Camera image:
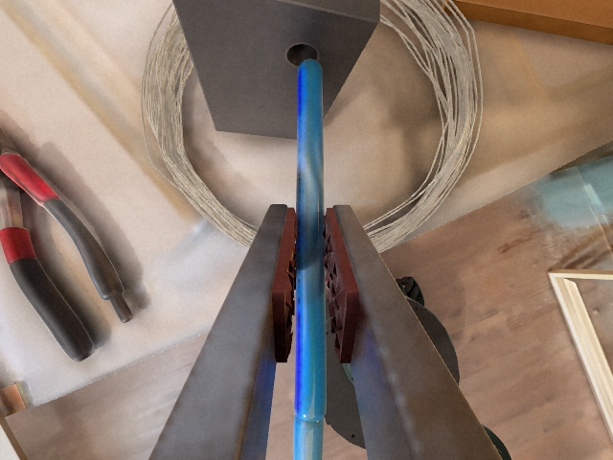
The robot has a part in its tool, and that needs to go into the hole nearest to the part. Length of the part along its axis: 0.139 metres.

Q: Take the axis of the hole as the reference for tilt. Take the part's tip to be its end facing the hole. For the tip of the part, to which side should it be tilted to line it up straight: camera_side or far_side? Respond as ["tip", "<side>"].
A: ["tip", "camera_side"]

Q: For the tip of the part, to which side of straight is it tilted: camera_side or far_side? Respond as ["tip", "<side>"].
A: ["tip", "far_side"]

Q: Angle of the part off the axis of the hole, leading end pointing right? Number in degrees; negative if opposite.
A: 0

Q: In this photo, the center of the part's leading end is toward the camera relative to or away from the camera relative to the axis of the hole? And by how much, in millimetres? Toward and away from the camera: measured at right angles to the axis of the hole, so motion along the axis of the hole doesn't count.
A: away, 0.3 mm
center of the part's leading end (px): [309, 65]
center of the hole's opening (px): [302, 56]
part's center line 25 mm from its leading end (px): [309, 126]
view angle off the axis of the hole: 51°
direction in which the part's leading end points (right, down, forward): [0.01, -0.98, 0.21]
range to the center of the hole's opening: 11.0 cm
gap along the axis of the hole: 3.4 mm
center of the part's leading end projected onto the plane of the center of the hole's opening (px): [310, 56]
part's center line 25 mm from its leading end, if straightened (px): [308, 131]
